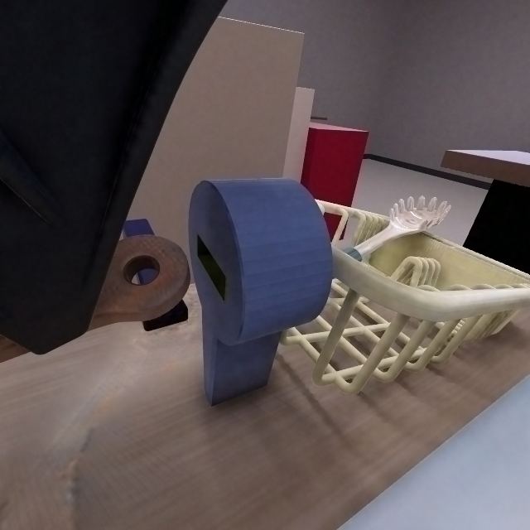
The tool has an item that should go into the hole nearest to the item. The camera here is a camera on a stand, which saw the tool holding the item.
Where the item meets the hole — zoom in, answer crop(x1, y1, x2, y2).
crop(80, 140, 280, 340)
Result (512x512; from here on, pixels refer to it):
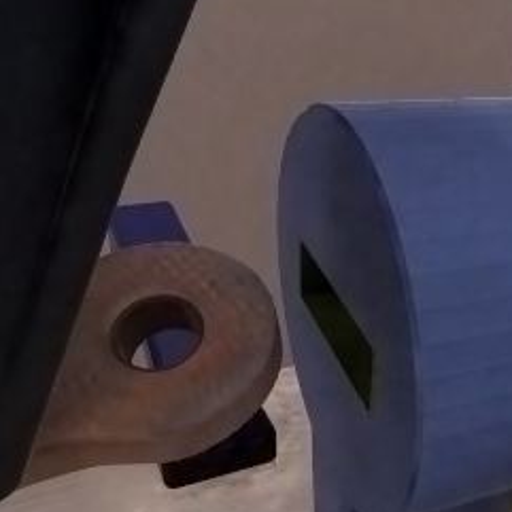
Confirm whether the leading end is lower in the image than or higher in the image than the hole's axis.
higher
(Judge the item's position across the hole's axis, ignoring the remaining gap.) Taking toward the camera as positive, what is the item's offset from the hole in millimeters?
1.7 mm
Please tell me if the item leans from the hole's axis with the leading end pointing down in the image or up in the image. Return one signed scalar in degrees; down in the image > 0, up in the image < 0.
-10.2
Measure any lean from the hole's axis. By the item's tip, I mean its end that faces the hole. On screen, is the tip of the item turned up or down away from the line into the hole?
up
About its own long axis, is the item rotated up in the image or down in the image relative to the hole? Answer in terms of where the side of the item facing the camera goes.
down
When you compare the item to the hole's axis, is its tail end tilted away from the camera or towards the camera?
away
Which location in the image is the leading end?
[274, 310]
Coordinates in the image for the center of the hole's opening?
[332, 319]
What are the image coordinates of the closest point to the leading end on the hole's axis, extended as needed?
[274, 328]
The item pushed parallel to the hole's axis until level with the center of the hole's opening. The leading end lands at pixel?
[333, 301]
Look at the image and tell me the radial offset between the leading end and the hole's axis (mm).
2.8 mm
